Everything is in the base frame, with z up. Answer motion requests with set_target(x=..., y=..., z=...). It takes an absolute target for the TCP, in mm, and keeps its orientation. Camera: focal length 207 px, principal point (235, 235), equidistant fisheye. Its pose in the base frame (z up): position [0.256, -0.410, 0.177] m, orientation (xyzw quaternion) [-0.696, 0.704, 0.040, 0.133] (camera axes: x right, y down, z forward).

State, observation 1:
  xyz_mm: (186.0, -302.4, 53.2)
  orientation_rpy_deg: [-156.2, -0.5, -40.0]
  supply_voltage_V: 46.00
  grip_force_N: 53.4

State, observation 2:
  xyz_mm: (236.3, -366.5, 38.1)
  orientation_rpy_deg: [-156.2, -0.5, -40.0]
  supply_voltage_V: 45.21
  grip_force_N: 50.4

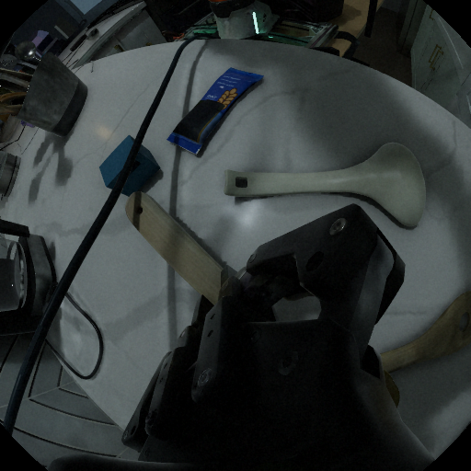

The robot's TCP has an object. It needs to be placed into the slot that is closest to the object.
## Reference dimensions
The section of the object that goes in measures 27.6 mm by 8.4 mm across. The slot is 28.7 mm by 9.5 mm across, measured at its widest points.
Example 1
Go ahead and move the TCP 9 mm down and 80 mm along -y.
set_target(x=236.3, y=-446.5, z=29.1)
